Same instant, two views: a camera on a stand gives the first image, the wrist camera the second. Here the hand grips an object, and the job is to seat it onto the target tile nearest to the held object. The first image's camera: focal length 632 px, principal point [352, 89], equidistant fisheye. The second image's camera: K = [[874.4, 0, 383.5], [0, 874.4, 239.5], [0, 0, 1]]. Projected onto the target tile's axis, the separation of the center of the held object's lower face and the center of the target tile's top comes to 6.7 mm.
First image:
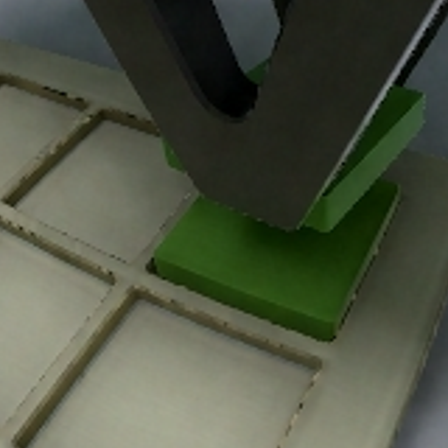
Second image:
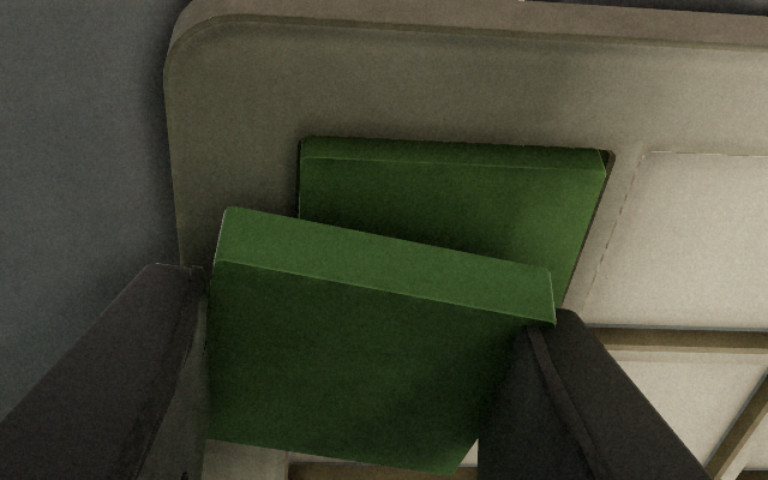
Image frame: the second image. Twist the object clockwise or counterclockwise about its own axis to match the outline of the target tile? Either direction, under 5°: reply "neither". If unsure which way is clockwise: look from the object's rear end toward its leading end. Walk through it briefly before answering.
Across its leading end, its midline runs from [207, 305] to [495, 356]
Matched to the target tile, that would run from [206, 319] to [501, 343]
So it's rolled about 9° clockwise
Final answer: counterclockwise
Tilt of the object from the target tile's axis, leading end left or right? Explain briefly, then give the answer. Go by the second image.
Leading end at [355, 331]
10 mm back along its center line: [348, 437]
If it were straight, that would be at [357, 433]
The difference has a component of 9.4 px left
At about 13.03 px/mm, that's 9.4 / 13.03 = 0.7 mm
Its rear end leans asin(0.7 / 10) = 4° that way, so its leading end points right
Final answer: right
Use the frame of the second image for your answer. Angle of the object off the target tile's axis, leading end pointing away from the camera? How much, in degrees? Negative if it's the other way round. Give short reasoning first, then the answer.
Leading end at [355, 331]
10 mm back along its center line: [348, 437]
If it were straight, that would be at [357, 433]
The difference has a component of 3.9 px away from the camera
At about 7.27 px/mm, that's 3.9 / 7.27 = 0.5 mm
Its rear end leans asin(0.5 / 10) = 3° that way, so its leading end points toward the camera
Final answer: -3
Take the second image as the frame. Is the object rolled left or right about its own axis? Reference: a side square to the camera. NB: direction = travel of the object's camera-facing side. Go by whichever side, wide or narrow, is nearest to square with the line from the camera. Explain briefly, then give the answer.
Across its leading end, its midline runs from [207, 305] to [495, 356]
Square to the camera, that would run from [206, 322] to [502, 340]
So it's rolled about 11° right
Final answer: right
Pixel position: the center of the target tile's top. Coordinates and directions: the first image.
[281, 219]
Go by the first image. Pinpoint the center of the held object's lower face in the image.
[298, 146]
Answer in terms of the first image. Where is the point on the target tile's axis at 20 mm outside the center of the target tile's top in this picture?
[272, 95]
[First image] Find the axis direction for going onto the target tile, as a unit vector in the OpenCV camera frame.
[-0.02, 0.82, 0.57]
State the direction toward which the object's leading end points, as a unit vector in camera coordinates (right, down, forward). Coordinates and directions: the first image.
[0.02, 0.86, 0.50]
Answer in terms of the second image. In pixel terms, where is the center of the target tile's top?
[436, 271]
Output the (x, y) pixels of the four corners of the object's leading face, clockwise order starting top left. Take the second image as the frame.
[226, 202], [552, 267], [451, 427], [192, 384]
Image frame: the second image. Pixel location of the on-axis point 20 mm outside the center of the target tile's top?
[458, 468]
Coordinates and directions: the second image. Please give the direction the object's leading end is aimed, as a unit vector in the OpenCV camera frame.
[0.03, -0.74, 0.67]
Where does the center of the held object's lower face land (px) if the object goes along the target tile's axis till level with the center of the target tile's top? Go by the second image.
[354, 274]
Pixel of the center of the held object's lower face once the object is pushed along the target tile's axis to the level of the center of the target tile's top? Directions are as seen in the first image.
[299, 182]
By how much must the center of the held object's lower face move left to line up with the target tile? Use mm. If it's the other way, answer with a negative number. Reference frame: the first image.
2.8
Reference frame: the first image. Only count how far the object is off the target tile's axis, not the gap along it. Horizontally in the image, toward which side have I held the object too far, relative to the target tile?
The right.
